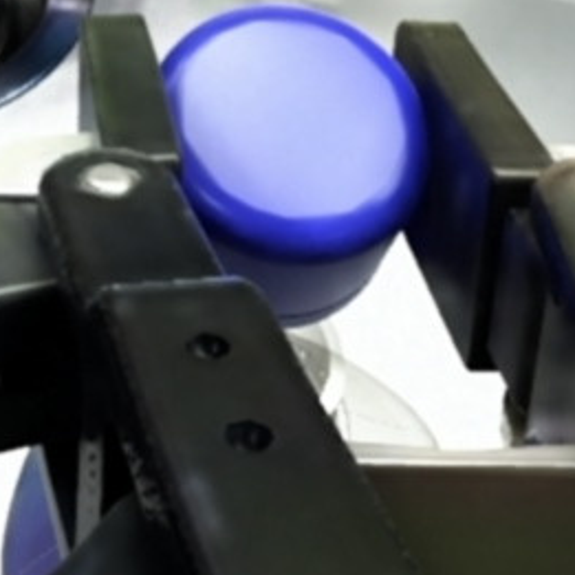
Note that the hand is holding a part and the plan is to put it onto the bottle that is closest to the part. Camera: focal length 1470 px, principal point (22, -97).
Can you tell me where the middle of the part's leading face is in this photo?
(258, 205)
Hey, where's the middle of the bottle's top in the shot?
(246, 355)
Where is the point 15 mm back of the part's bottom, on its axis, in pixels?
(280, 146)
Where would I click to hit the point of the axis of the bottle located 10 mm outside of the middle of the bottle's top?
(249, 318)
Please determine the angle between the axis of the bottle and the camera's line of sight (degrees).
27
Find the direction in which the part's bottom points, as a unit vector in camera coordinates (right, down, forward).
[-0.03, 0.59, 0.81]
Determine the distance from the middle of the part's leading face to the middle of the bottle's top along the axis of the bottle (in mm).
31.7
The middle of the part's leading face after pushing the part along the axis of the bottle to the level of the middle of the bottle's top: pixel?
(248, 336)
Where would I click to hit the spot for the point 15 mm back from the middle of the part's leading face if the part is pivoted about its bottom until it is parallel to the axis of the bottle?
(264, 130)
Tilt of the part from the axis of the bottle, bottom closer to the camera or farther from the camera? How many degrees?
7 degrees farther
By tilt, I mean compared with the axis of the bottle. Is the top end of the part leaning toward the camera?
Yes
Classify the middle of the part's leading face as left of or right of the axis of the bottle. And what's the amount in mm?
0.2 mm right
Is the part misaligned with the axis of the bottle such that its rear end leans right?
yes
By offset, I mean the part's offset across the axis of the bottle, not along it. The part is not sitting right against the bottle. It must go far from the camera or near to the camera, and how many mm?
Near to the camera, by 2.7 mm.
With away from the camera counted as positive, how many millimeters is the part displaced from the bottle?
2.7 mm
